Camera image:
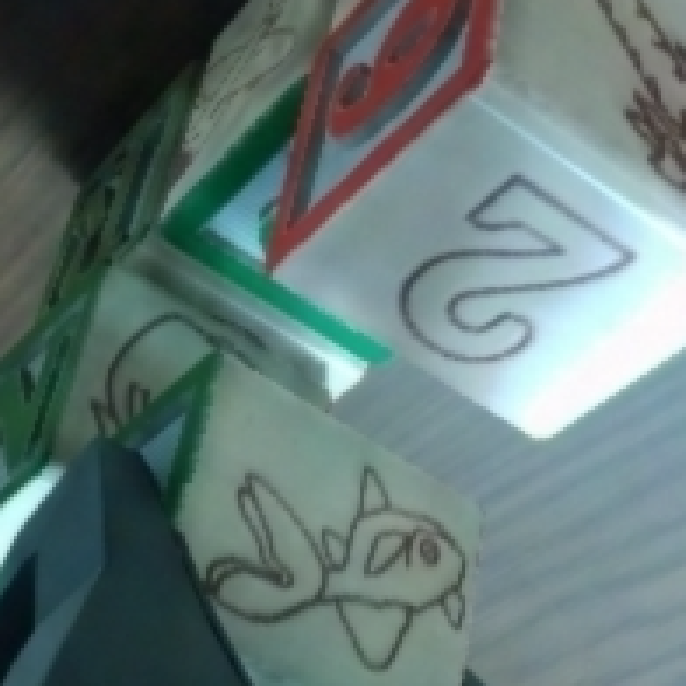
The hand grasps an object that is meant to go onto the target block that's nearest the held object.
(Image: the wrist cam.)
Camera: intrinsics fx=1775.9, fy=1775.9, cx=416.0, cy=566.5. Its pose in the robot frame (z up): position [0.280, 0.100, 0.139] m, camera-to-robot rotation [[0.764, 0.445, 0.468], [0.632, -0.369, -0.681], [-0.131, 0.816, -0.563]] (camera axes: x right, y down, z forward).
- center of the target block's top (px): (346, 234)
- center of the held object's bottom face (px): (268, 489)
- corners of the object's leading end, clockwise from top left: (57, 479), (221, 338), (489, 499), (307, 613)
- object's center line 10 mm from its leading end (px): (248, 575)
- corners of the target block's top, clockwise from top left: (309, 66), (555, 235), (378, 373), (147, 234)
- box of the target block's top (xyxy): [147, 66, 555, 373]
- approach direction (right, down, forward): [0.13, -0.82, 0.56]
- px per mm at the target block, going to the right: 9.7
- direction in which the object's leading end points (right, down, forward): [0.14, -0.82, 0.56]
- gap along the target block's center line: 31.0 mm
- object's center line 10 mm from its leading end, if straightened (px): (249, 575)
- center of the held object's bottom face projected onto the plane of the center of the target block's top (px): (321, 255)

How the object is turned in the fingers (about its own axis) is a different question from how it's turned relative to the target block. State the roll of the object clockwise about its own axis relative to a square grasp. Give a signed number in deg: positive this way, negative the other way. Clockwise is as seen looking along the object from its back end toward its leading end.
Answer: 0

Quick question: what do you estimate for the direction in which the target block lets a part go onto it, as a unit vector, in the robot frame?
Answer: [0.00, 0.00, -1.00]

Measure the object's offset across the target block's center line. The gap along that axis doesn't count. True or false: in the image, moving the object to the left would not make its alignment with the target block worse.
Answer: False

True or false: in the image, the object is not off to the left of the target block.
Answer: False

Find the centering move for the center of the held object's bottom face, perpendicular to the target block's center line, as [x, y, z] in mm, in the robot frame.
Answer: [0.0, 4.4, 0.0]

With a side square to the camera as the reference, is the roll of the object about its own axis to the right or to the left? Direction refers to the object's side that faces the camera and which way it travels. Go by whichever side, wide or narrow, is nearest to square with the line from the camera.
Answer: right

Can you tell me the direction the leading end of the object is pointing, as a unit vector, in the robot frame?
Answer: [0.00, 0.01, -1.00]

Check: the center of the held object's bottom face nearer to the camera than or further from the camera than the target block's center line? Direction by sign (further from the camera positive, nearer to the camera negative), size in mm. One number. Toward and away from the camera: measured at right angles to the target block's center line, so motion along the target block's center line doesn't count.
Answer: 3.8

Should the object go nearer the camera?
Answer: Yes

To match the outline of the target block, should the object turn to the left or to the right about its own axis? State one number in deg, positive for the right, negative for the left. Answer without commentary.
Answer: -1
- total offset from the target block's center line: 4.4 mm
